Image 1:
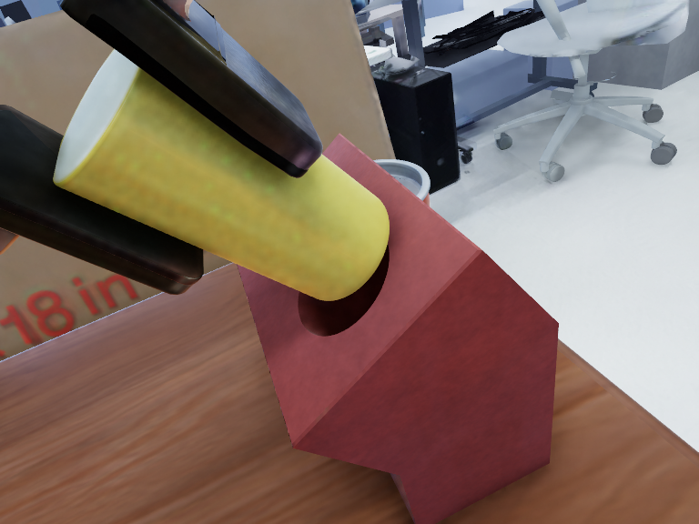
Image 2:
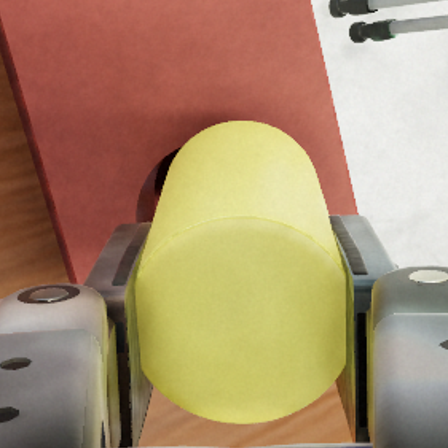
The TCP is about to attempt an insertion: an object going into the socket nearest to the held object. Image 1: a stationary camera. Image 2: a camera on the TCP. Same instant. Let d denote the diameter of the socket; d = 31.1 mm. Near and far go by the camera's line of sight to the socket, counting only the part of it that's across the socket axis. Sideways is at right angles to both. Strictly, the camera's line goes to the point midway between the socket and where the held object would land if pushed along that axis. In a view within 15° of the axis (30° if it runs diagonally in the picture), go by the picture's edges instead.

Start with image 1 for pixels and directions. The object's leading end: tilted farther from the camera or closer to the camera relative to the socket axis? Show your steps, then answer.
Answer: If it were straight, the object would be seen about 55° from end-on
It's seen about 48° from end-on
Its tail end leans 55 - 48 = 7° closer to the camera, so its leading end points farther from the camera
Answer: Farther
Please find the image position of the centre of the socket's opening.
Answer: (340, 277)
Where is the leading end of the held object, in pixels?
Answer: (341, 244)
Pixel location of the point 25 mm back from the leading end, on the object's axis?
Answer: (265, 199)
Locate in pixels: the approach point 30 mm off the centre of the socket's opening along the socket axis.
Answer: (244, 217)
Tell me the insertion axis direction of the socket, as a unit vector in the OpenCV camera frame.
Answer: [0.67, 0.45, 0.60]
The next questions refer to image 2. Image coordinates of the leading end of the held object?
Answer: (241, 196)
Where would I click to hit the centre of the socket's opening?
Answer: (214, 218)
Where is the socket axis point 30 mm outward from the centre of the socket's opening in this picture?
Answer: (207, 249)
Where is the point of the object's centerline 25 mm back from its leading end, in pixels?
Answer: (241, 238)
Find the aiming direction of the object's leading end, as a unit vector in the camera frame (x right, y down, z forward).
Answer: [0.06, -0.34, 0.94]
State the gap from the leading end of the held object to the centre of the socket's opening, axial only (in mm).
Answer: 3.9
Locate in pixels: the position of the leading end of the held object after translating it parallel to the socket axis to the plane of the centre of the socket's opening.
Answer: (241, 193)
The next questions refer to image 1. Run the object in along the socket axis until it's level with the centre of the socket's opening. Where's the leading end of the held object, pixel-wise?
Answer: (351, 252)
